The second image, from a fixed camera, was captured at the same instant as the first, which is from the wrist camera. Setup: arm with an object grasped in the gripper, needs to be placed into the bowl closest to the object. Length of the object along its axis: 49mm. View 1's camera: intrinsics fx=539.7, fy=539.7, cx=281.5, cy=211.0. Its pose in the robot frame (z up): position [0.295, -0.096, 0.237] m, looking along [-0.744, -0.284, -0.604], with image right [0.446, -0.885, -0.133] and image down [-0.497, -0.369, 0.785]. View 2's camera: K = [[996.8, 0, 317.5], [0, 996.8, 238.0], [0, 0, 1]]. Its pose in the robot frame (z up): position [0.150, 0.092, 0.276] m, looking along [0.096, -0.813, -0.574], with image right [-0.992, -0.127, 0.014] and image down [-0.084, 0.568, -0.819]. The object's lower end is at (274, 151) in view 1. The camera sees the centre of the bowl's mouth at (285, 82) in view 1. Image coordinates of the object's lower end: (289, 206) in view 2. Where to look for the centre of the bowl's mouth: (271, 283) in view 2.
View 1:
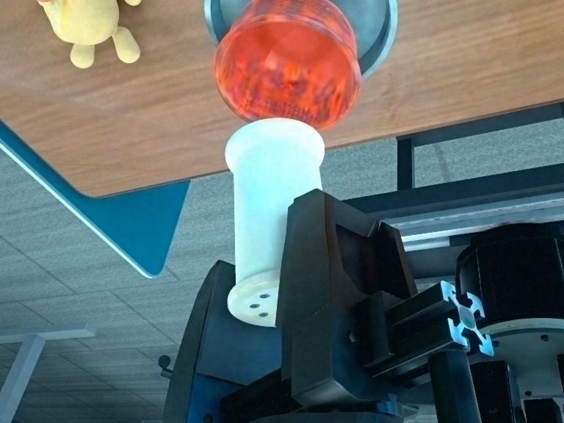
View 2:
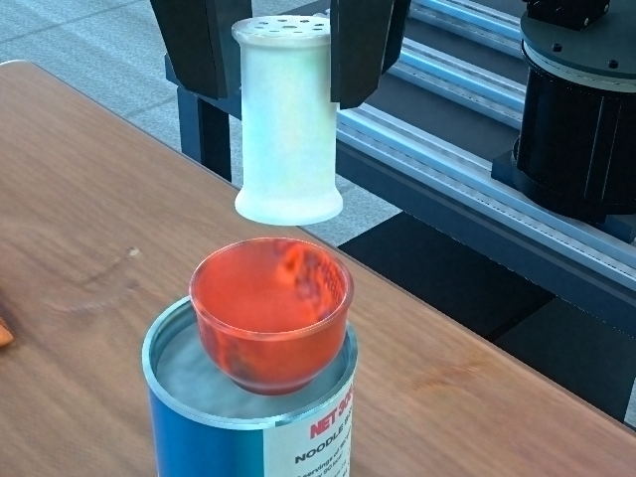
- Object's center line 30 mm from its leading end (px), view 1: (281, 238)
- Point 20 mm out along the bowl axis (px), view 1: (277, 126)
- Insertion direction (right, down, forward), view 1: [0.13, -0.79, 0.60]
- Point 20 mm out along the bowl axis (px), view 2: (270, 225)
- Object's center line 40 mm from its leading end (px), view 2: (289, 60)
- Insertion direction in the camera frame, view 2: [-0.01, 0.82, 0.57]
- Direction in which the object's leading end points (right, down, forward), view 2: [-0.01, 0.92, 0.39]
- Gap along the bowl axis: 25.2 mm
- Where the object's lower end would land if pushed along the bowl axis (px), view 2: (289, 279)
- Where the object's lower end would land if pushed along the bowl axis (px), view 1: (285, 96)

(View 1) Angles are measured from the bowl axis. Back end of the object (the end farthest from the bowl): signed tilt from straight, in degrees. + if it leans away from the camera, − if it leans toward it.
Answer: 2°

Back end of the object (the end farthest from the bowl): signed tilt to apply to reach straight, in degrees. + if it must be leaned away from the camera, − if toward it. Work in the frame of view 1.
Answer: -2°

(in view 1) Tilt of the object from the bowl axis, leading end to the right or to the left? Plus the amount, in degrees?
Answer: Left, 12°

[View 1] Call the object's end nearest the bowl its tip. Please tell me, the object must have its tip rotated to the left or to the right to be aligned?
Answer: To the right.

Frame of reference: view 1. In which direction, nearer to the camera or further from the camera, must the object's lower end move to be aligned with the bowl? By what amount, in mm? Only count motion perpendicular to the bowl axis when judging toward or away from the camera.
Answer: Nearer, 5.3 mm

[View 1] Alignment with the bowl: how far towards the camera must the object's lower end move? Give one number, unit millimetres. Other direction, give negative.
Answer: +5.3

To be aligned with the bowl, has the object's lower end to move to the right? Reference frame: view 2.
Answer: No

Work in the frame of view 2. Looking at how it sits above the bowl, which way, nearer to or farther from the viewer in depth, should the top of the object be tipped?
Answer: Toward the viewer

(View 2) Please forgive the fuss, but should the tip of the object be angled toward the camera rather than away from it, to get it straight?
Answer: No
